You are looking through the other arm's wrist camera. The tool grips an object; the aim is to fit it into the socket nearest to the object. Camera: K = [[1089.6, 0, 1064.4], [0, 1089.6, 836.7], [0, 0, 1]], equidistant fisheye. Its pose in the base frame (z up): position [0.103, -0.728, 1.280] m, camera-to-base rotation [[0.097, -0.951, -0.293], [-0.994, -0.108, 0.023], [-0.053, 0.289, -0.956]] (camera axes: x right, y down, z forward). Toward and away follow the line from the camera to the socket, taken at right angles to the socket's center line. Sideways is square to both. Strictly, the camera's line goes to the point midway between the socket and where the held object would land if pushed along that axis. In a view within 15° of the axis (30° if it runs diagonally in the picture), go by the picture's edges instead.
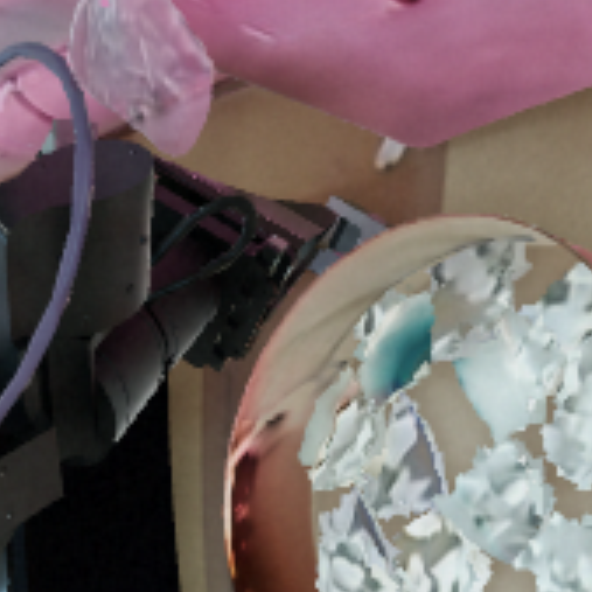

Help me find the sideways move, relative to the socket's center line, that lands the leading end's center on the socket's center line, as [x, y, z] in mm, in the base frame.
[-1.0, 3.6, 0.0]
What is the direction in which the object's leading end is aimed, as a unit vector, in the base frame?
[0.01, 0.00, -1.00]
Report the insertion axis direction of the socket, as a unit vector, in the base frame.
[0.00, 0.00, -1.00]
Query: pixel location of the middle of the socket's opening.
(344, 238)
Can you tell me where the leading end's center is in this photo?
(322, 228)
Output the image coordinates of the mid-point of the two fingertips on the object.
(309, 224)
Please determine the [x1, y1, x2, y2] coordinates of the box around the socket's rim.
[324, 215, 364, 261]
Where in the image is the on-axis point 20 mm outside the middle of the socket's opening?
(322, 232)
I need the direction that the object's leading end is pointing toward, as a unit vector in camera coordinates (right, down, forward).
[0.06, -0.30, 0.95]
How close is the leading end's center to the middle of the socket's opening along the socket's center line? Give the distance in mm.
Can't tell exactly at this size: roughly 1 to 71 mm. A closer look would settle it.
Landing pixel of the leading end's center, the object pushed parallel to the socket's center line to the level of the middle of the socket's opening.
(348, 236)
